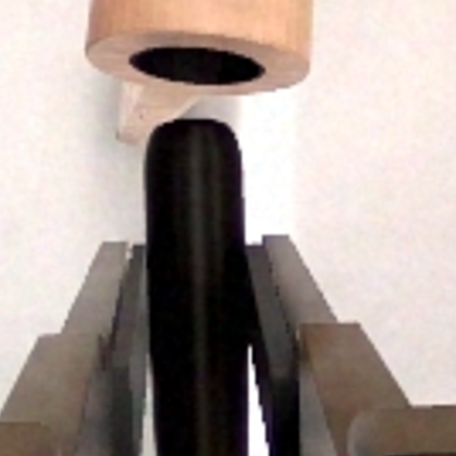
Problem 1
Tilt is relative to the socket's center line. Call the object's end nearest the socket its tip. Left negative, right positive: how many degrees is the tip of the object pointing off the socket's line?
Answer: -6°

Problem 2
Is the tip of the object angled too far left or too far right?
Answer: Too far left
